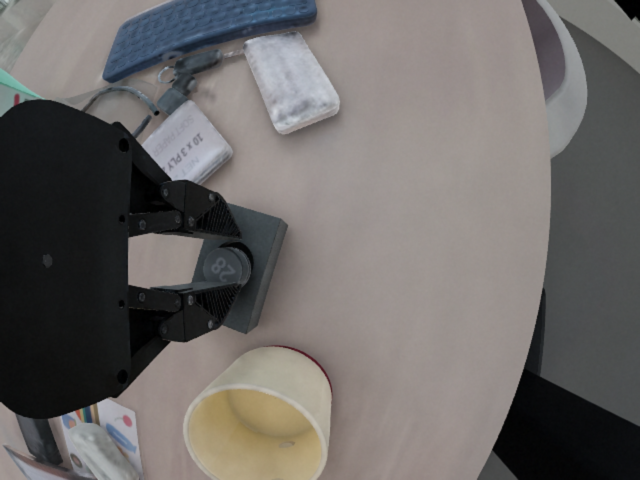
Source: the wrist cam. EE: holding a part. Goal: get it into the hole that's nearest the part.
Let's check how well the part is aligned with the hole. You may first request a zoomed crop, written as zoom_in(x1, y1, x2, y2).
zoom_in(190, 220, 290, 320)
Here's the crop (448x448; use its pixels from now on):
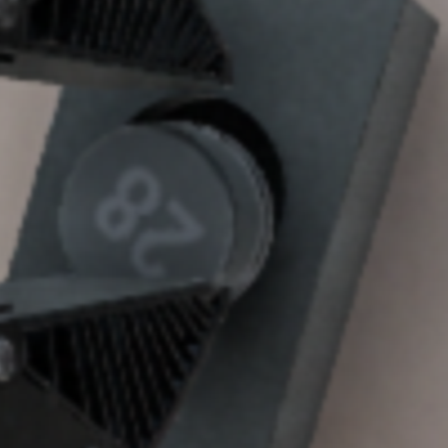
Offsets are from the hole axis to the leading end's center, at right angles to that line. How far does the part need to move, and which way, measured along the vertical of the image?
4.3 mm toward the top
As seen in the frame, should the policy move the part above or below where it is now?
Above
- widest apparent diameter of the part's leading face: 191 px
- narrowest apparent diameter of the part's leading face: 174 px
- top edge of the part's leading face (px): (184, 122)
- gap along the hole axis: 3.9 mm
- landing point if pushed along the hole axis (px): (192, 218)
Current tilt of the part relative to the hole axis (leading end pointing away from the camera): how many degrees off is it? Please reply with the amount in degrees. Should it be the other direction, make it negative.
-1
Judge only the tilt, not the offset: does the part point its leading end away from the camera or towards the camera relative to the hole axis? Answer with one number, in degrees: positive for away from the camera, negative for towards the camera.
-1
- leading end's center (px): (184, 218)
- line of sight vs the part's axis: 21°
